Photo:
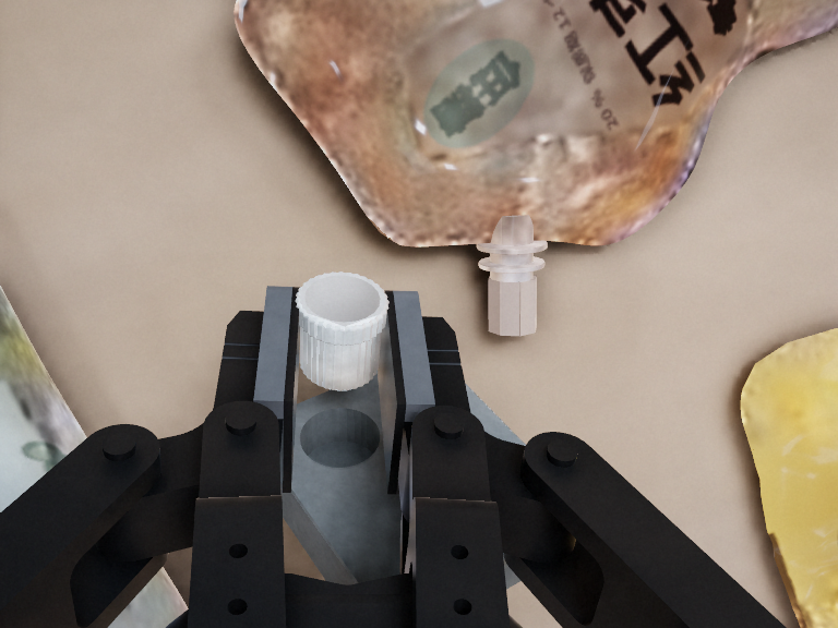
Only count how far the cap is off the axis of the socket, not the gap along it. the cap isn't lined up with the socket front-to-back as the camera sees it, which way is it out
back, away from the camera
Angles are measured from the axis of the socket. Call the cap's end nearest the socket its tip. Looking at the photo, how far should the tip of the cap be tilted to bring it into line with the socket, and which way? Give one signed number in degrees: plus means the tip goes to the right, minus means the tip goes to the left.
4°
